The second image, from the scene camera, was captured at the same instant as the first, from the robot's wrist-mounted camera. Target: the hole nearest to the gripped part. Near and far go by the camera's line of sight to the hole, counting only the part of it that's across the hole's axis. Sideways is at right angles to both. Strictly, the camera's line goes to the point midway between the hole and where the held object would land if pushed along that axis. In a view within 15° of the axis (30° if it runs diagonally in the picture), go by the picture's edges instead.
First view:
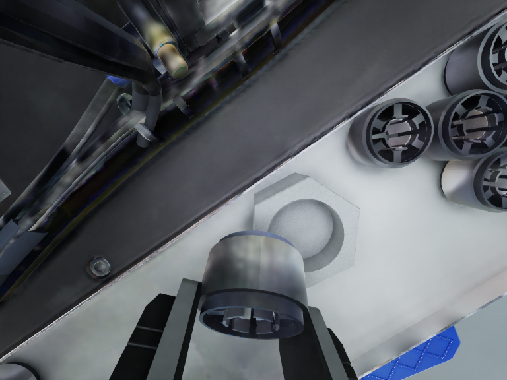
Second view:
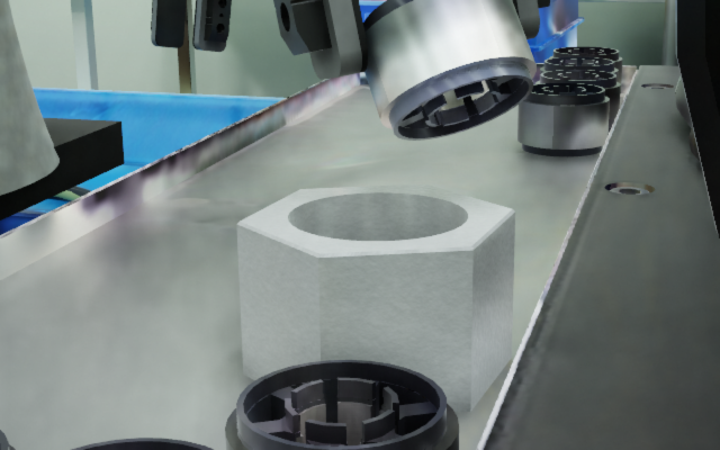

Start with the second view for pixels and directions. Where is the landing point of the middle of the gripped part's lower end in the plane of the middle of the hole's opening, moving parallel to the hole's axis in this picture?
(462, 195)

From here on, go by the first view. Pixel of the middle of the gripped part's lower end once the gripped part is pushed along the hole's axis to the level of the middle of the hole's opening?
(255, 237)

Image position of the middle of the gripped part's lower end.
(255, 255)

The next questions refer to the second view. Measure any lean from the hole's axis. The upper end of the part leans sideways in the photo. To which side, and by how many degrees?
Left, 18°

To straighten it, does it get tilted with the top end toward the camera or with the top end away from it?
Top toward

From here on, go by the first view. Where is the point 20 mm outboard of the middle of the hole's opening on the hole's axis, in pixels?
(318, 255)

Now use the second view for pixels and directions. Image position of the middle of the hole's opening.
(377, 215)

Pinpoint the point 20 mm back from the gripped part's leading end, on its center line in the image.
(434, 28)

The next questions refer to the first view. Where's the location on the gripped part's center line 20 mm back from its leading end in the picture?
(251, 311)

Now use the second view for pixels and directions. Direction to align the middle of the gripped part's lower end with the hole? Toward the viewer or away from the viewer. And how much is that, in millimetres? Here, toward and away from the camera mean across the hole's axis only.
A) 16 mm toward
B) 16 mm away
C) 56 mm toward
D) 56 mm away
A

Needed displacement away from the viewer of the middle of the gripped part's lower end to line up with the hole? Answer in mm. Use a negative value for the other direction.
-16

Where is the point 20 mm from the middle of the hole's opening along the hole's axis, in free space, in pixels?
(377, 120)

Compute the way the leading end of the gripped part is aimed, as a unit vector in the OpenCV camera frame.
[0.30, 0.93, -0.24]

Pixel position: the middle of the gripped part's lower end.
(463, 109)

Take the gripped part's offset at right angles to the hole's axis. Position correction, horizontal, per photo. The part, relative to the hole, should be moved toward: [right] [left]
Left

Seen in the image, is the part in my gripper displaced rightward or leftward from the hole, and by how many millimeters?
Rightward, 18 mm

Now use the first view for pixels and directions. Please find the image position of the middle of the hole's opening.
(305, 236)

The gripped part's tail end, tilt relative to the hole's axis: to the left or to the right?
left
